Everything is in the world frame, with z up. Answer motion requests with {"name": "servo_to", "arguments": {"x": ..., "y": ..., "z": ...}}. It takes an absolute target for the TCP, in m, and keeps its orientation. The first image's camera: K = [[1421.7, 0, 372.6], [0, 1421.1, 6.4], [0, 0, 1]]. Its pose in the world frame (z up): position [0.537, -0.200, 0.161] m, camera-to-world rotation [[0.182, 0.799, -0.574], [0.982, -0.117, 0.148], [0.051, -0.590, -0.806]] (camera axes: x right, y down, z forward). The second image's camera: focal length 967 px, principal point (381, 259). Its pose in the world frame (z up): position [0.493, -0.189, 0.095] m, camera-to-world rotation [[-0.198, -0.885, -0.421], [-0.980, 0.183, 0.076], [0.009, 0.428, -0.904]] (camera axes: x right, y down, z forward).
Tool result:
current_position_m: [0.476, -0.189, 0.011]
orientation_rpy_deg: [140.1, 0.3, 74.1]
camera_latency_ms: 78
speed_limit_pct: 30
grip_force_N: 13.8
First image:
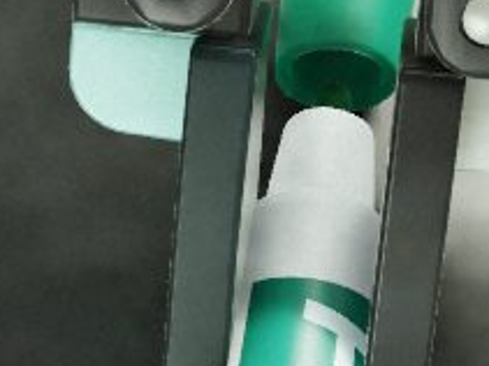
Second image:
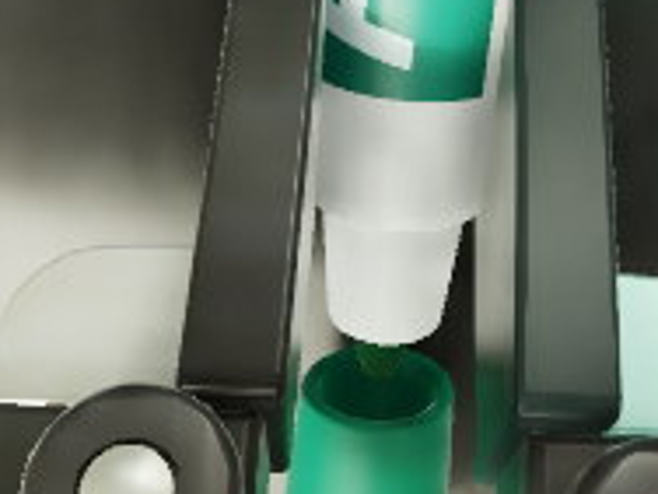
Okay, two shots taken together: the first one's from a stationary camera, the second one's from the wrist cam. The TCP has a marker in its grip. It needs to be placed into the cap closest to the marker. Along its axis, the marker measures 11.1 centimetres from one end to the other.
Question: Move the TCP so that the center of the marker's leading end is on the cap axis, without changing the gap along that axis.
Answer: {"name": "servo_to", "arguments": {"x": 0.476, "y": -0.189, "z": 0.009}}
